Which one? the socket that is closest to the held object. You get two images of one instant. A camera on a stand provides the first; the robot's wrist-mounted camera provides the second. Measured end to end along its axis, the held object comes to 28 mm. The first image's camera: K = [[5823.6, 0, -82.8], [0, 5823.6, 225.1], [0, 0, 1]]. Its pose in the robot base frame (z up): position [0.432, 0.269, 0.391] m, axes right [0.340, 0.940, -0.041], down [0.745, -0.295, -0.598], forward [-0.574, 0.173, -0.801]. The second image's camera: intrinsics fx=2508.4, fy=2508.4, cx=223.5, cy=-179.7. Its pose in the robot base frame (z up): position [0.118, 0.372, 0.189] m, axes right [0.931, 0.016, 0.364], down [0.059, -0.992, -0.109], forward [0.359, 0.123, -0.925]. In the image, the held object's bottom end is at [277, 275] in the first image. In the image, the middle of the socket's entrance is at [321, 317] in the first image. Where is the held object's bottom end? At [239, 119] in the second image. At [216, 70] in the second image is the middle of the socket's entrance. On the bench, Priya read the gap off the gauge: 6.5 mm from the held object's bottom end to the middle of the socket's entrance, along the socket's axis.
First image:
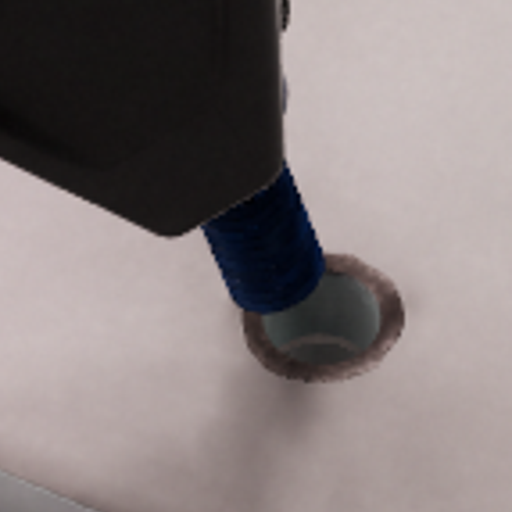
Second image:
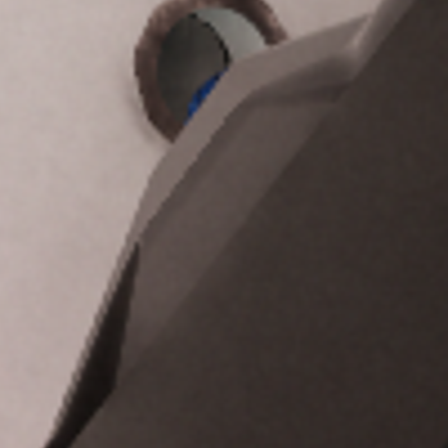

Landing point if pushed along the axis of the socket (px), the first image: [276, 324]
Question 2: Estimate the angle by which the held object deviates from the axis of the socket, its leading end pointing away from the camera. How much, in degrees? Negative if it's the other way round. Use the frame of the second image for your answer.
9.5
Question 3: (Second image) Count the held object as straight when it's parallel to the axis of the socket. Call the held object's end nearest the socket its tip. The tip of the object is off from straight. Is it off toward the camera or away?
away
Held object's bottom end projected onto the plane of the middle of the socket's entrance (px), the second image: [206, 119]
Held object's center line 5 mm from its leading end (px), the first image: [260, 235]
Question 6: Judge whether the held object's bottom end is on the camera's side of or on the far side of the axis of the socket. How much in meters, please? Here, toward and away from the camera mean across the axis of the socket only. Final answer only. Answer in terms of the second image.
Camera's side, 0.001 m
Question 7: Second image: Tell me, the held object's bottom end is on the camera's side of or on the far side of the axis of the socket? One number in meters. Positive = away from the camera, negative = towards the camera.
-0.001
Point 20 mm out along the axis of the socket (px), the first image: [325, 163]
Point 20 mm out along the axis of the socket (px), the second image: [325, 65]
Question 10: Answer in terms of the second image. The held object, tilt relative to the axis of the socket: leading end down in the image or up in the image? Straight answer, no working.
Up
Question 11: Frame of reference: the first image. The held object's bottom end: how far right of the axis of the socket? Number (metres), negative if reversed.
-0.004
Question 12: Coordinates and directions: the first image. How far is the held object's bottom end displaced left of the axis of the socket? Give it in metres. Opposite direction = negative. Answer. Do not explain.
0.004
